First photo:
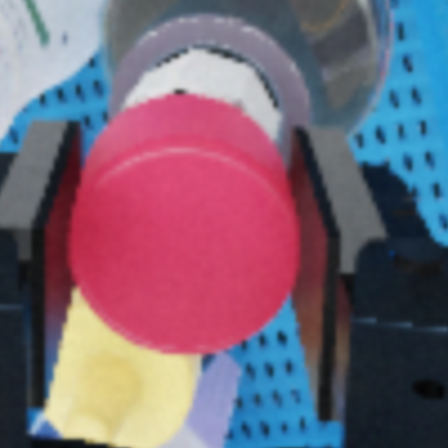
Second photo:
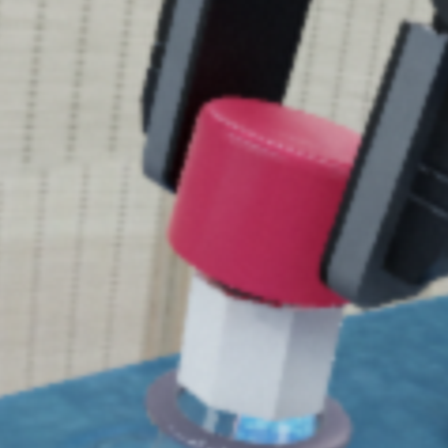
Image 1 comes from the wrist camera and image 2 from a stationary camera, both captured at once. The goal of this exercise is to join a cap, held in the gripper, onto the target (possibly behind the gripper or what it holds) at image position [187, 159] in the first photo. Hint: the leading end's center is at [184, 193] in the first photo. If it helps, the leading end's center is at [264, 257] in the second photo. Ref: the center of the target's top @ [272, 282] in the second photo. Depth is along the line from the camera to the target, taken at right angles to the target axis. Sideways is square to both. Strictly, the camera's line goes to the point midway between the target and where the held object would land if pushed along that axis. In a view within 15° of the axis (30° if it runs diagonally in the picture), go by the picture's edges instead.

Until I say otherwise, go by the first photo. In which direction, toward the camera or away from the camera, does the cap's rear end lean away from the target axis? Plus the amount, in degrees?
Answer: Toward, 4°
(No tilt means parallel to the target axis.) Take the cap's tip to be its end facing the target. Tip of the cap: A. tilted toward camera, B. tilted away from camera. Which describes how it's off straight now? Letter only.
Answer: B
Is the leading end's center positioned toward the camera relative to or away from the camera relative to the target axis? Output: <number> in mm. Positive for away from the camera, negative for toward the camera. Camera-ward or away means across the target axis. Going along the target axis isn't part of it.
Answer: +3.2
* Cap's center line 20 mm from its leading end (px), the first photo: [184, 252]
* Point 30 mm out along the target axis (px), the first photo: [149, 243]
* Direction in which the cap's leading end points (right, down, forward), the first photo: [0.04, -0.17, 0.99]
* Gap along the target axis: 4.5 mm
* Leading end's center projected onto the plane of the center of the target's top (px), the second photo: [259, 285]
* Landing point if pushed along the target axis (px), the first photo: [188, 182]
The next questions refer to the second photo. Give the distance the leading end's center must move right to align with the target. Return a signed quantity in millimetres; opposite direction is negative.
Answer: +1.9
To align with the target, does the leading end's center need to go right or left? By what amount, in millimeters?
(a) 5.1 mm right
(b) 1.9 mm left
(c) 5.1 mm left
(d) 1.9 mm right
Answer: d
